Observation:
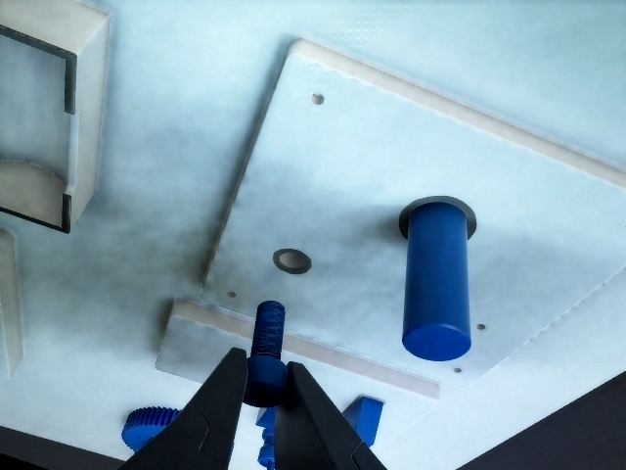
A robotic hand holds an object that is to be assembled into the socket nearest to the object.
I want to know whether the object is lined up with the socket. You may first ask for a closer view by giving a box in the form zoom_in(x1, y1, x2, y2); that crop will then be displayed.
zoom_in(130, 170, 380, 420)
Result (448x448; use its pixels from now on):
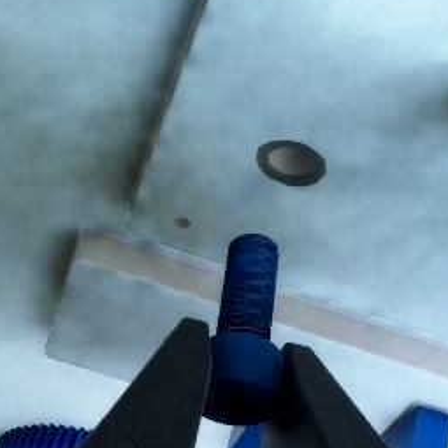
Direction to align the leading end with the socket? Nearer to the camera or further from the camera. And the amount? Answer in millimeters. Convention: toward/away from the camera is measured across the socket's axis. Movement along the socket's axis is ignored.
Further, 4.0 mm
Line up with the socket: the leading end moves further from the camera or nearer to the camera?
Further
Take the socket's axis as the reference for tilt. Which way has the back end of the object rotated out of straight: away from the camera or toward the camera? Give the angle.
Toward the camera, 5°
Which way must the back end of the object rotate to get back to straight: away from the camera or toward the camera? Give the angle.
Away from the camera, 5°
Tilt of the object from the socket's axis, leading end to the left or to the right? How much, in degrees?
Left, 5 deg
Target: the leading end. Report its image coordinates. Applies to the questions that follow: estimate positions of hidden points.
(254, 249)
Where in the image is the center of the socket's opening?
(291, 163)
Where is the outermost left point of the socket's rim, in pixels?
(267, 157)
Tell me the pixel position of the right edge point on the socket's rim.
(315, 169)
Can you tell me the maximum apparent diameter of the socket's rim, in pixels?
49 px
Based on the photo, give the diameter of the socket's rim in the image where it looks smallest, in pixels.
31 px
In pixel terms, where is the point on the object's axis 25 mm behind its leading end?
(237, 384)
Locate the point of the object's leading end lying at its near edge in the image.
(257, 233)
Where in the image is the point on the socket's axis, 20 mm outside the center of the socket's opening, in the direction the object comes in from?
(269, 254)
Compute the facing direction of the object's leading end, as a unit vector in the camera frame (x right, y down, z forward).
[0.05, -0.68, 0.73]
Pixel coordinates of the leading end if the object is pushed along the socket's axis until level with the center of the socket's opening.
(279, 146)
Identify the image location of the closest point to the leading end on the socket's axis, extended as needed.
(266, 266)
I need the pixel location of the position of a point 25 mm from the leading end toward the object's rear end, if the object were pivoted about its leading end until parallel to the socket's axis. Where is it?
(219, 388)
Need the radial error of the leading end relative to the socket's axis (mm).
4.8 mm
